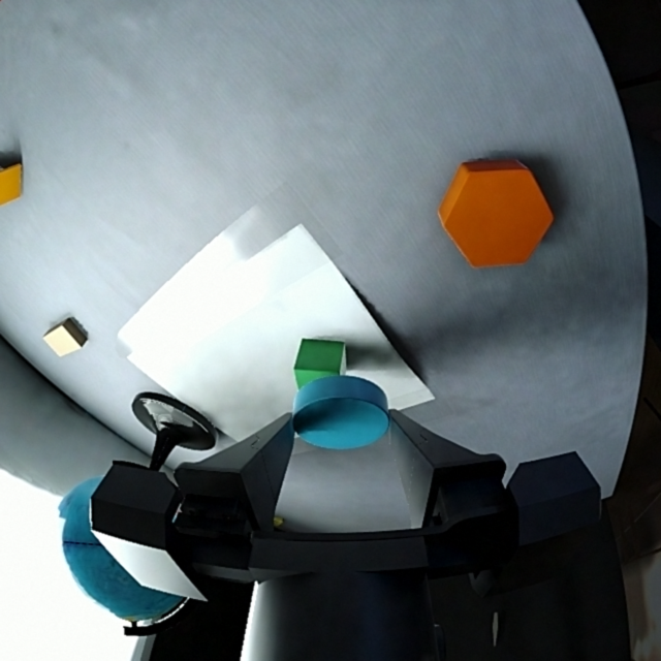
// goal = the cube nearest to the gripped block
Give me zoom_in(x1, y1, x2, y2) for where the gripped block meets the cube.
zoom_in(260, 320, 440, 500)
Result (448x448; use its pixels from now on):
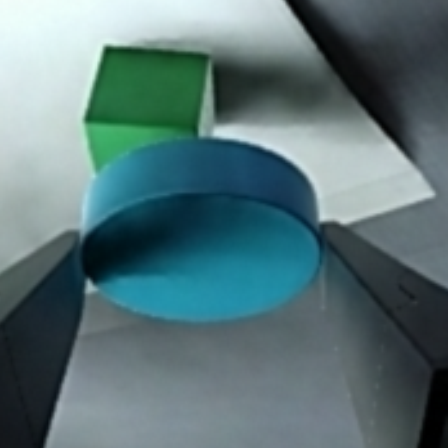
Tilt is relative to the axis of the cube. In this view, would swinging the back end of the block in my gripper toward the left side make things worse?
No
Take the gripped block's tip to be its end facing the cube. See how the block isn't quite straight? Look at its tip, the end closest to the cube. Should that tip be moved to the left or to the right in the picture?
Right
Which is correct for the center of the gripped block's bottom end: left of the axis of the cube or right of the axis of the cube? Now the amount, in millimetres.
Right, 14.5 mm
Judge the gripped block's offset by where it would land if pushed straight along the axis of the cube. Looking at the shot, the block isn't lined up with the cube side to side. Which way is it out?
Right
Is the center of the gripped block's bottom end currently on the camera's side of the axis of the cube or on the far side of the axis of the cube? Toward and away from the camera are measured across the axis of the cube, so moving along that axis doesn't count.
Camera's side
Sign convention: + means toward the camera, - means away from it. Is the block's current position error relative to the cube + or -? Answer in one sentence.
The error is +.
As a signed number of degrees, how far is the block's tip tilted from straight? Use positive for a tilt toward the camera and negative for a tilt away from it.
-2°
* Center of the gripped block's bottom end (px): (200, 210)
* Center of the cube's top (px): (144, 163)
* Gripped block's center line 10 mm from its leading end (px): (201, 248)
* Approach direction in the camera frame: [0.14, -0.67, 0.73]
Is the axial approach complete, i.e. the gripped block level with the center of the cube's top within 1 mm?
No
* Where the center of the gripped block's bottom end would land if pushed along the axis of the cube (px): (207, 163)
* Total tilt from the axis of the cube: 7 deg
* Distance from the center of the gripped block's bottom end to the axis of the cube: 15.1 mm
